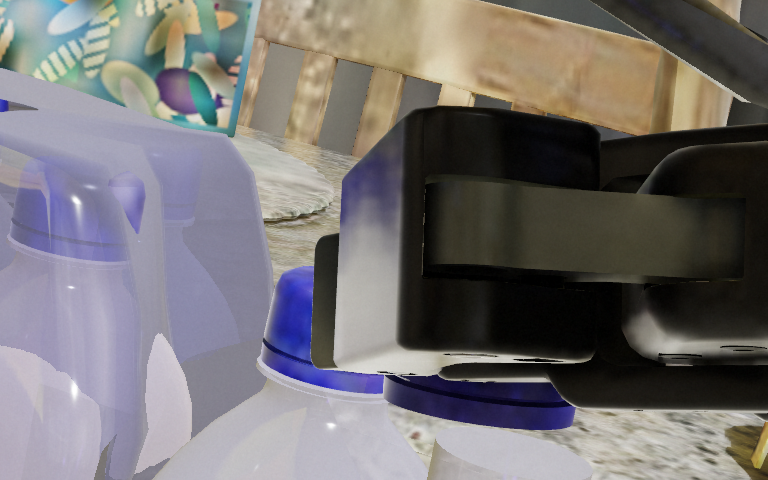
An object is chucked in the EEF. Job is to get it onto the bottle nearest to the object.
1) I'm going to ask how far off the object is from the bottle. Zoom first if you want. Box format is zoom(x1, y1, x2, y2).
zoom(200, 10, 670, 480)
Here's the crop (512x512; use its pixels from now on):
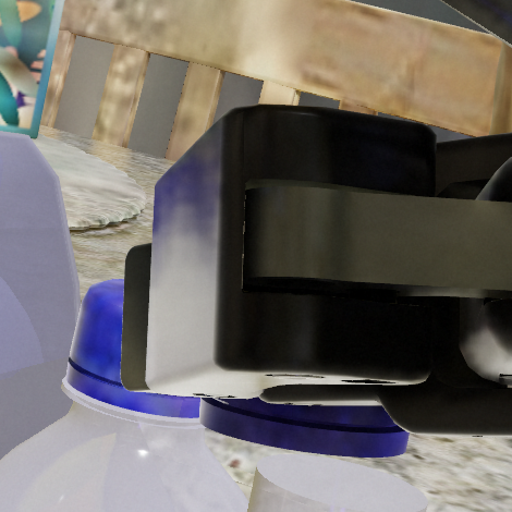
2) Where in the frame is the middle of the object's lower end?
(302, 435)
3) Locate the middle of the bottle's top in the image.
(342, 482)
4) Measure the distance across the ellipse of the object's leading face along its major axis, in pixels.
210
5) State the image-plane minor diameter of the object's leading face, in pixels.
33
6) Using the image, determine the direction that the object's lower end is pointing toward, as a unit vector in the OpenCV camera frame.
[-0.15, 0.99, 0.08]
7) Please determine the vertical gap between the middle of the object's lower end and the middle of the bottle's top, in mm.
6.8
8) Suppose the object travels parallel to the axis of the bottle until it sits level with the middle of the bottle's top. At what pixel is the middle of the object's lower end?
(292, 479)
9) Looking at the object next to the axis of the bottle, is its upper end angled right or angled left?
Left
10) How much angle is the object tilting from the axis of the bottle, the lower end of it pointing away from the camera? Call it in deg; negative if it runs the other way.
-5.0
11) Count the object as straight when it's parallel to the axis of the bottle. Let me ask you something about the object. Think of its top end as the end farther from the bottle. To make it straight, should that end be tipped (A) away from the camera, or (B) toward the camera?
B
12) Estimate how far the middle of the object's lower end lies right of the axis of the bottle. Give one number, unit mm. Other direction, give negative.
-7.3
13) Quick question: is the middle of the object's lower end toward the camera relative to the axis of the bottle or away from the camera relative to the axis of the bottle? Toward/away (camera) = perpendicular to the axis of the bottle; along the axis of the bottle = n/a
Toward
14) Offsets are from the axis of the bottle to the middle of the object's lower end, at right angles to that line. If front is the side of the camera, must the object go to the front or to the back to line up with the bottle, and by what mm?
To the back, 5.1 mm.
